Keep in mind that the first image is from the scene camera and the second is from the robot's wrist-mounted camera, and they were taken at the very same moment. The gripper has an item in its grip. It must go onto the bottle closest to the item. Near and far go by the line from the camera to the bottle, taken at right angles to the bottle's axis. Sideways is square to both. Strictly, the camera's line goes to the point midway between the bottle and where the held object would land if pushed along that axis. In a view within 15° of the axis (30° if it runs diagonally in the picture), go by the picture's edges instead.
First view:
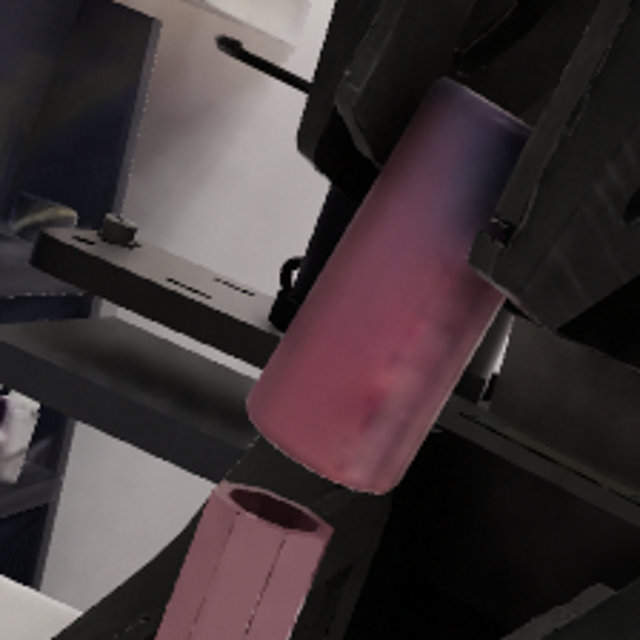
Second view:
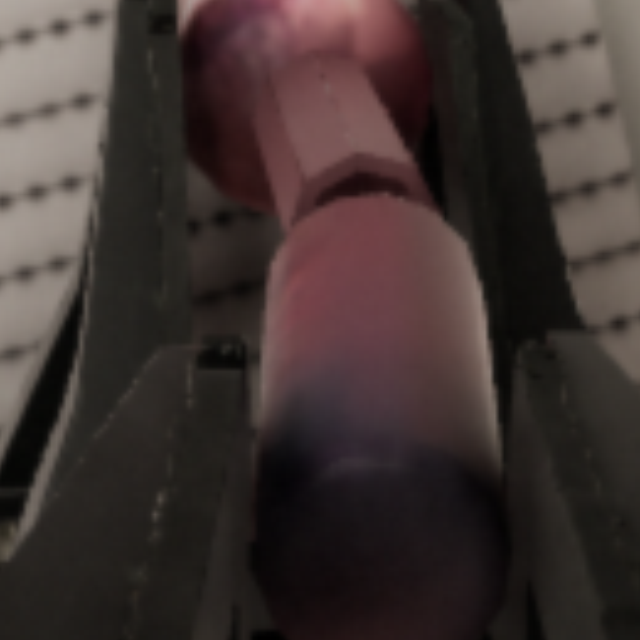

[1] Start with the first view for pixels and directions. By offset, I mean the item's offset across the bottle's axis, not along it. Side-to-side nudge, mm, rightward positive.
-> -2 mm
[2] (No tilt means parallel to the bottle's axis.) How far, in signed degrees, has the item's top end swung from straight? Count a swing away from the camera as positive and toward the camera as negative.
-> -3.3°
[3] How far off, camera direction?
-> 2 mm too far from the camera.
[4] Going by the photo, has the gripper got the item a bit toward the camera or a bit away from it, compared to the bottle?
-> A bit away from the camera, 2 mm.
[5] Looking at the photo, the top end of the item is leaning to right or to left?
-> right
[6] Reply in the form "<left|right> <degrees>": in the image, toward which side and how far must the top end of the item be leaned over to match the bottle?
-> left 8.5
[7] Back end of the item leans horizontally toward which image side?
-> Right
